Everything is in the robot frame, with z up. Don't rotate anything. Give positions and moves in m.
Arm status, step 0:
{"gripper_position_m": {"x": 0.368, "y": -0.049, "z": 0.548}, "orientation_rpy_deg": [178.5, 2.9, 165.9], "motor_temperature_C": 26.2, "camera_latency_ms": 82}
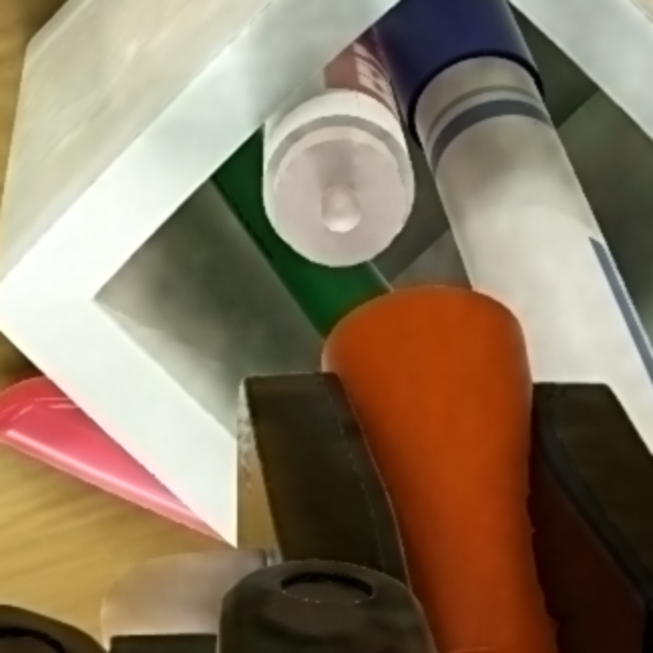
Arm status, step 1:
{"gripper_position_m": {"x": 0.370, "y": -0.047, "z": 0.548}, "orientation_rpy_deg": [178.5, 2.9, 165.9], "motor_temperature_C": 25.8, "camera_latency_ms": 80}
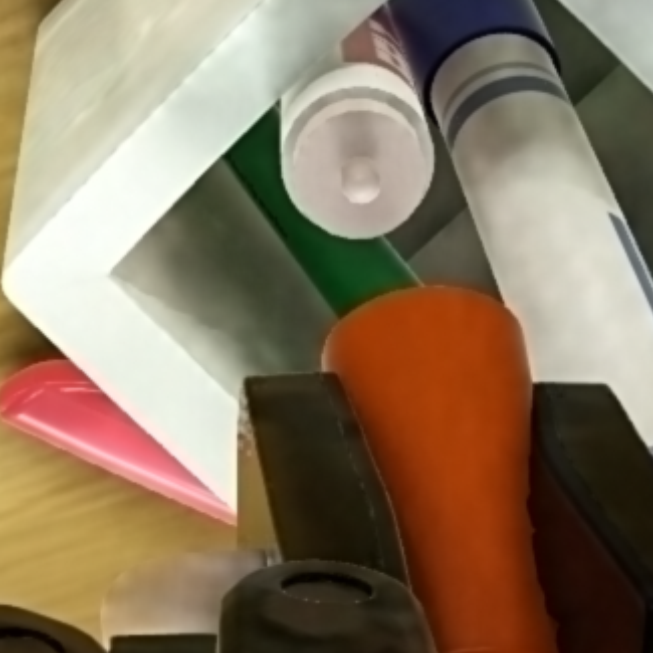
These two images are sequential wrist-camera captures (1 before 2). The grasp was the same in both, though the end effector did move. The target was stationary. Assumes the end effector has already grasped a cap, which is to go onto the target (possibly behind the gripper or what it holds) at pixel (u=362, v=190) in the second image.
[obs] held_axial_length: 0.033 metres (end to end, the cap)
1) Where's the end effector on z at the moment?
0.548

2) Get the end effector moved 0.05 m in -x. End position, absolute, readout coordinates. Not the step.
{"x": 0.320, "y": -0.047, "z": 0.548}
